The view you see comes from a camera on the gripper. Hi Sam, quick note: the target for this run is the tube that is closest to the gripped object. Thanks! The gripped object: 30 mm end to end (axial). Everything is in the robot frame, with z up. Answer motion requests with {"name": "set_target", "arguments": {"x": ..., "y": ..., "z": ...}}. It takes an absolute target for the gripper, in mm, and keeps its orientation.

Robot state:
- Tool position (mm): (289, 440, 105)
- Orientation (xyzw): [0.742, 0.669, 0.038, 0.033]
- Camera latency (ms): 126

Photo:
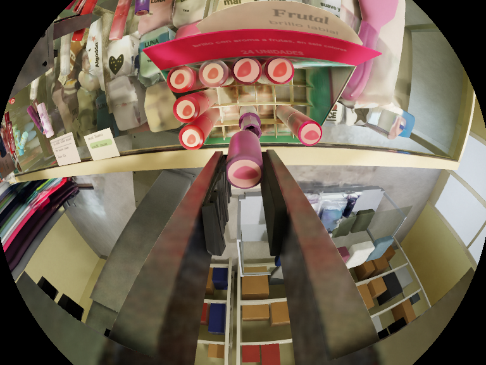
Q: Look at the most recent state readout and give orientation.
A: [0.742, 0.669, 0.038, 0.033]
